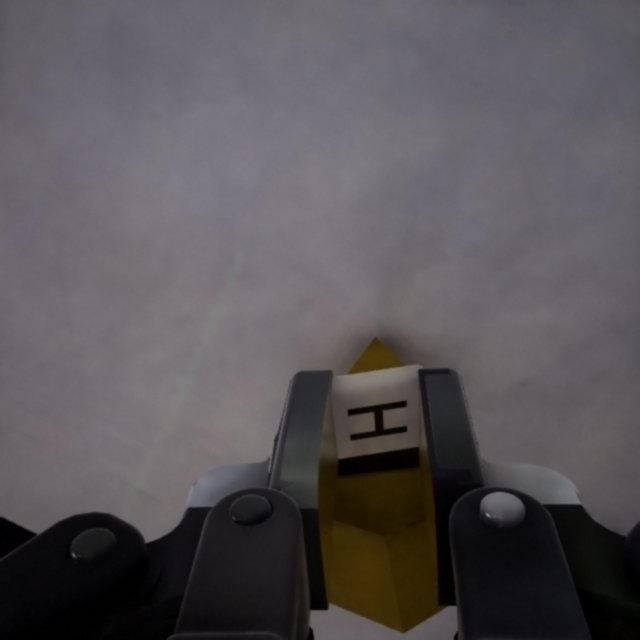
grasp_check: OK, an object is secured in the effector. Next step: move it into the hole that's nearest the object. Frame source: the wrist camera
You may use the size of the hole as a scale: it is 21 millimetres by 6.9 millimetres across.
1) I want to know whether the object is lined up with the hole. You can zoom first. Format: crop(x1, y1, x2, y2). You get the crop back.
crop(300, 300, 500, 500)
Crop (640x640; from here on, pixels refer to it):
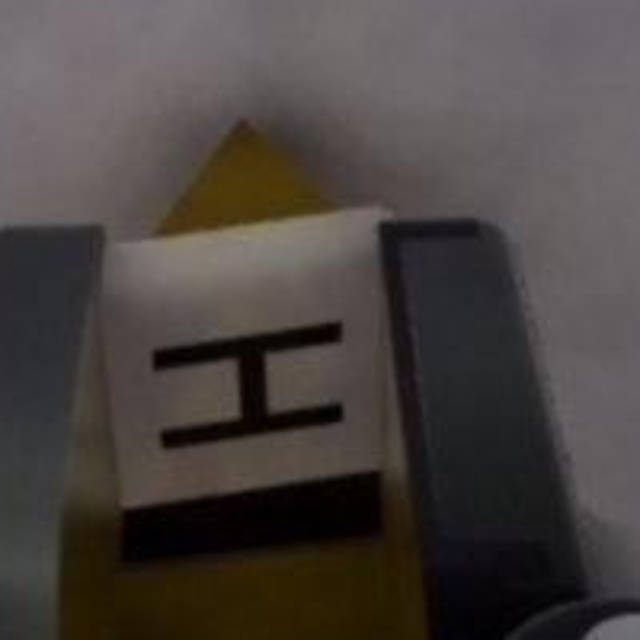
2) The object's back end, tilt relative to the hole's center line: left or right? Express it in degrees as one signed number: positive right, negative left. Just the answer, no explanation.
5
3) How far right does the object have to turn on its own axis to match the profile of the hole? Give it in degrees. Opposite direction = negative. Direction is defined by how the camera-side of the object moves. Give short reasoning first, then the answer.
Across its leading end, its midline runs from [103, 488] to [401, 442]
Matched to the hole, that would run from [102, 472] to [405, 458]
So it's rolled about 8° right
So: -8
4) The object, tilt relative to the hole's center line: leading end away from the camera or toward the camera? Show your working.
Leading end at [253, 465]
10 mm back along its center line: [246, 356]
If it were straight, that would be at [228, 334]
The difference has a component of 21.1 px toward the camera
At about 9.74 px/mm, that's 21.1 / 9.74 = 2.2 mm
Its back end leans asin(2.2 / 10) = 13° that way, so its leading end points away from the camera
So: Away
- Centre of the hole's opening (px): [259, 511]
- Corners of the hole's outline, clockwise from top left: [98, 495], [420, 457], [431, 528], [94, 567]
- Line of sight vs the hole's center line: 51 deg
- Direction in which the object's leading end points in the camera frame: [0.09, 0.77, 0.64]
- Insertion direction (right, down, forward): [0.19, 0.87, 0.45]
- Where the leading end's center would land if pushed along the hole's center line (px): [262, 516]
